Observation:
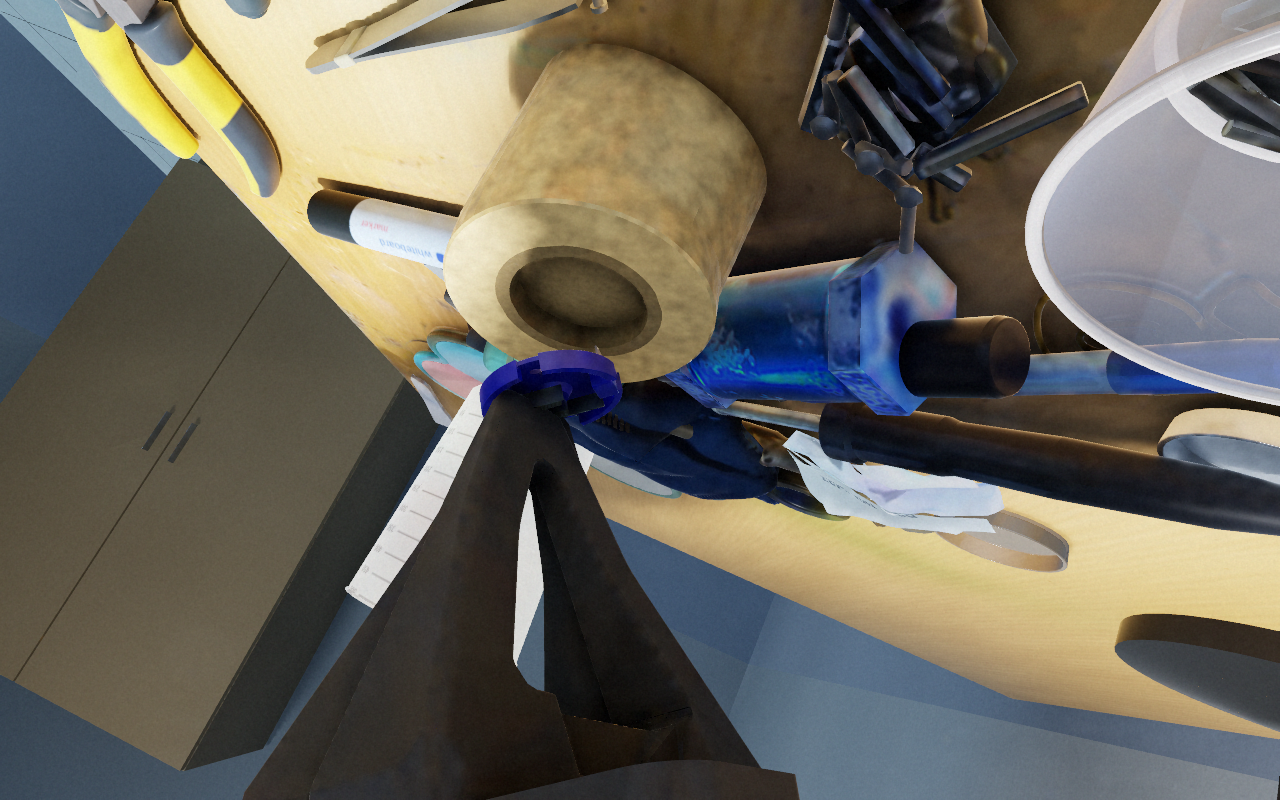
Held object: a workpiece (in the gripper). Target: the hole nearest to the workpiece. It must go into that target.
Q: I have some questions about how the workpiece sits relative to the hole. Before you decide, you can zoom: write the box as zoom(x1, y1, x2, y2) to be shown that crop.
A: zoom(370, 110, 720, 460)
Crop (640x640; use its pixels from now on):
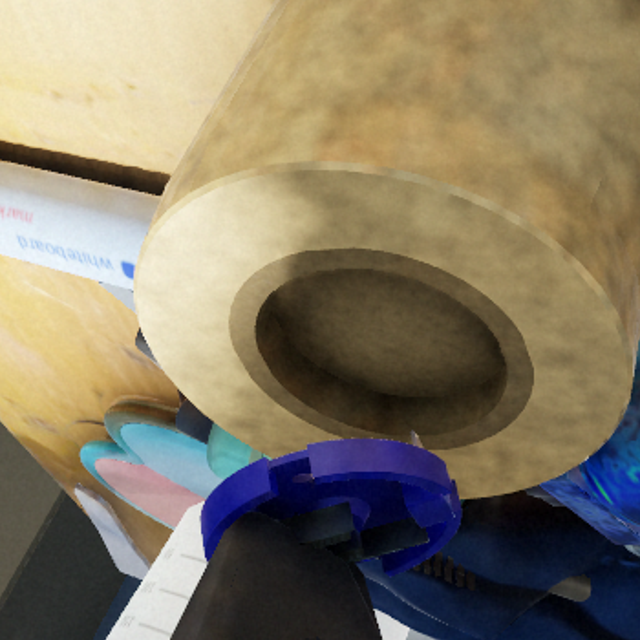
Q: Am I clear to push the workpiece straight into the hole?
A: No. Tilt the workpiece's rear end 22° left, pivoting on its leading end. Move the workpiece 3.2 mm right and 1.7 mm farther from the camera. Then slide it straight in.
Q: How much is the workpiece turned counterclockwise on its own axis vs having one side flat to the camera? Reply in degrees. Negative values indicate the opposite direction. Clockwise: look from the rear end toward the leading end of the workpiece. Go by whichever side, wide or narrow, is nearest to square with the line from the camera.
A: +14
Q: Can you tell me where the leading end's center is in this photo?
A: [322, 465]
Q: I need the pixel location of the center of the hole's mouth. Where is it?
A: [380, 358]
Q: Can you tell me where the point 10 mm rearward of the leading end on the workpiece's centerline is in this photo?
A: [337, 547]
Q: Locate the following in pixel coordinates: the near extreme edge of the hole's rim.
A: [404, 276]
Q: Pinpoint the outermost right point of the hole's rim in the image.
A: [503, 393]
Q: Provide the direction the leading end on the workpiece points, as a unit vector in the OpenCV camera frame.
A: [-0.21, -0.88, 0.43]
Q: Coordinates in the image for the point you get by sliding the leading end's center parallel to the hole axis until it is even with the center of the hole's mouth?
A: [356, 342]
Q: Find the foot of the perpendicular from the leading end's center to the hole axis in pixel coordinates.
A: [348, 481]
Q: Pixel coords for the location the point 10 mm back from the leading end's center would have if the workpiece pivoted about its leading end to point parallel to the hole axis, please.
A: [300, 543]
